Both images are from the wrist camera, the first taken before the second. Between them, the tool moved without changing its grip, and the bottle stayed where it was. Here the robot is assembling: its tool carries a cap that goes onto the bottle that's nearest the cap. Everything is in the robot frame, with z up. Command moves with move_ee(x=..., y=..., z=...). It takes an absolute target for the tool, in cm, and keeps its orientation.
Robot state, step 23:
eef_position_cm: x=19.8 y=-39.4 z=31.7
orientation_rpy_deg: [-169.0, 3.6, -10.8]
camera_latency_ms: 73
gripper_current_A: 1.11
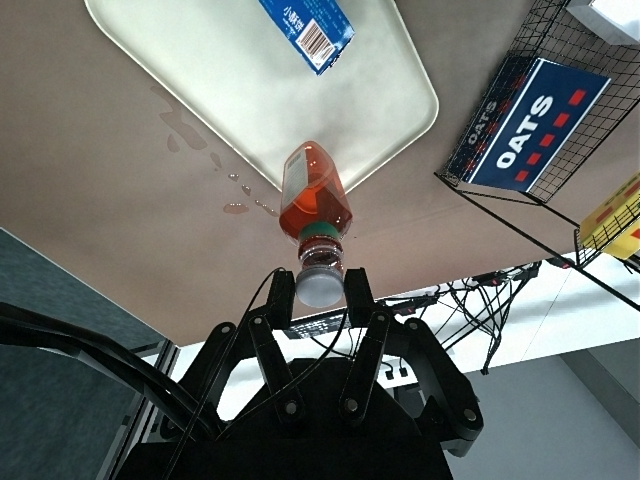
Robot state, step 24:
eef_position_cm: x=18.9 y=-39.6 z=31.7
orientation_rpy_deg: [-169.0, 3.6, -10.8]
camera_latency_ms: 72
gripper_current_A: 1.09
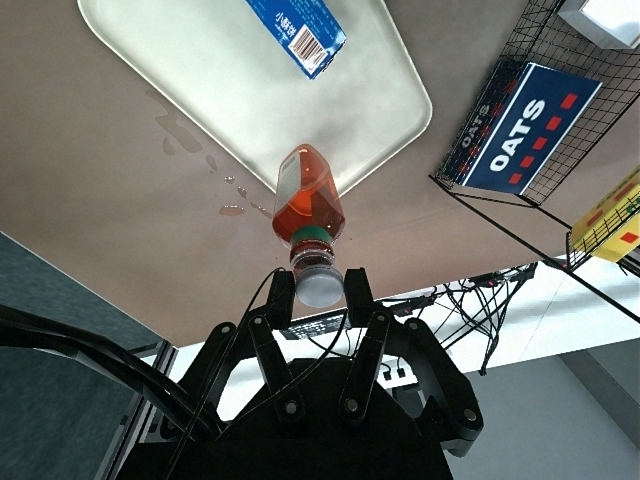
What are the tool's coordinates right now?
x=18.9 y=-39.6 z=31.7
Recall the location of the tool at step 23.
x=19.8 y=-39.4 z=31.7
